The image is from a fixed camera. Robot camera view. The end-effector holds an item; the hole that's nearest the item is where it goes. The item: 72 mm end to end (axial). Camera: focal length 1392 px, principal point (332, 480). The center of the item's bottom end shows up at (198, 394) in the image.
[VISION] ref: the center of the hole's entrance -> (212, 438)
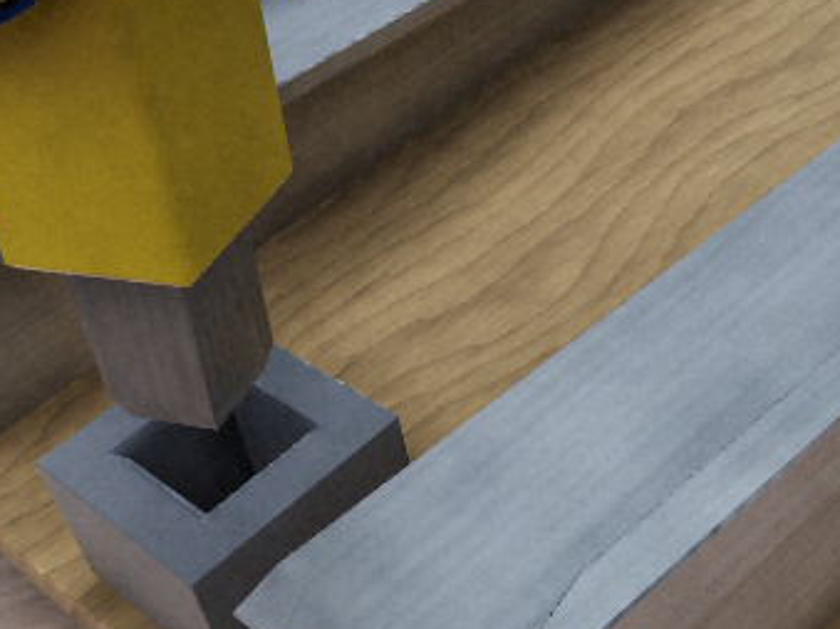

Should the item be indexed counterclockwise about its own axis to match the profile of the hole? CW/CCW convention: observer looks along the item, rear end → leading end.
no

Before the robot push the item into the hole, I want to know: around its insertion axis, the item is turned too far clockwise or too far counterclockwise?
Too far counterclockwise

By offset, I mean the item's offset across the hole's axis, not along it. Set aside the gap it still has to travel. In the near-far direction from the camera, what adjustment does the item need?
Move it farther from the camera.

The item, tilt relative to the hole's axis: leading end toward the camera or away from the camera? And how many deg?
5° toward

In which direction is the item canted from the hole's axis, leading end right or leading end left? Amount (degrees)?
5° left

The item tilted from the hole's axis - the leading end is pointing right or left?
left

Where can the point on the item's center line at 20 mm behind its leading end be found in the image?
(148, 209)

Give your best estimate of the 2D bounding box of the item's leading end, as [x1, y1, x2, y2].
[122, 355, 272, 436]

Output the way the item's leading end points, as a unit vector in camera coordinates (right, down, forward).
[0.16, 0.76, 0.63]

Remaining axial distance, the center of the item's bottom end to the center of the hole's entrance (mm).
11 mm

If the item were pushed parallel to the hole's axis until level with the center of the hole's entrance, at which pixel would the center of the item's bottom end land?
(227, 470)

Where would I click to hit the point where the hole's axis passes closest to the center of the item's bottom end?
(183, 363)

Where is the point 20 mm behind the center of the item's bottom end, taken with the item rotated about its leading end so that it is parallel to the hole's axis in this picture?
(132, 224)
